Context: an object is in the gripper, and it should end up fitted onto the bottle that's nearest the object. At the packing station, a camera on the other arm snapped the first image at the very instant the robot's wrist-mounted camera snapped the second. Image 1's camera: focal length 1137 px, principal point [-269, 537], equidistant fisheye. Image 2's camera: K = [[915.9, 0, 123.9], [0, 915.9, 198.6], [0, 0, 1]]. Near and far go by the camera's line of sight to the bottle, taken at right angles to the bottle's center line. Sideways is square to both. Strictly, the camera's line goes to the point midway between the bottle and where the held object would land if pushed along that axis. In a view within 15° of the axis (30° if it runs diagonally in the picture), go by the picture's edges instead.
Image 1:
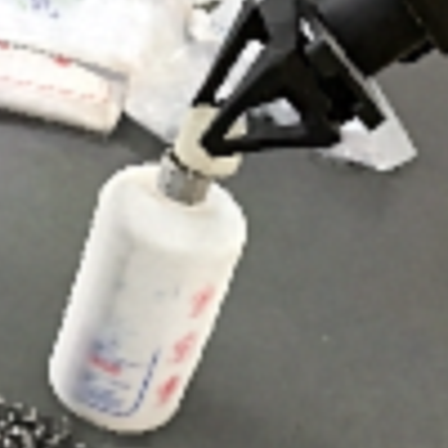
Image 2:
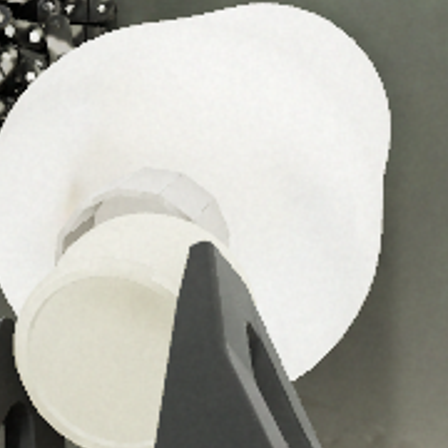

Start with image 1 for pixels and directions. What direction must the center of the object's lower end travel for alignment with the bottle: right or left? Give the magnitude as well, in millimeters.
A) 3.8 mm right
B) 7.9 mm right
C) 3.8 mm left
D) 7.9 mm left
D
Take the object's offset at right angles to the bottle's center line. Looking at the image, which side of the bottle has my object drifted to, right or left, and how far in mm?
Right, 7.9 mm
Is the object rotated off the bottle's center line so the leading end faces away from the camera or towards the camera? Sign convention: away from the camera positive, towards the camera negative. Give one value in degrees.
2
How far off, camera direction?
4.4 mm too far from the camera.
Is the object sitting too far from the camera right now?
Yes
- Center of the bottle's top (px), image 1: [190, 161]
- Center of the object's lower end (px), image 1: [205, 157]
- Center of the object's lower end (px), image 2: [154, 311]
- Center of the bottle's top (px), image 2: [131, 267]
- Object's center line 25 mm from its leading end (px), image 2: [114, 363]
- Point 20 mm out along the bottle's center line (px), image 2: [100, 300]
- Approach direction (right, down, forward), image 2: [0.27, -0.22, 0.94]
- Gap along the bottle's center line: 3.9 mm
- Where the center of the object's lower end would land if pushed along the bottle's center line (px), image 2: [159, 304]
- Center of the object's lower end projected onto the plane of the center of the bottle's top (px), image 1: [203, 163]
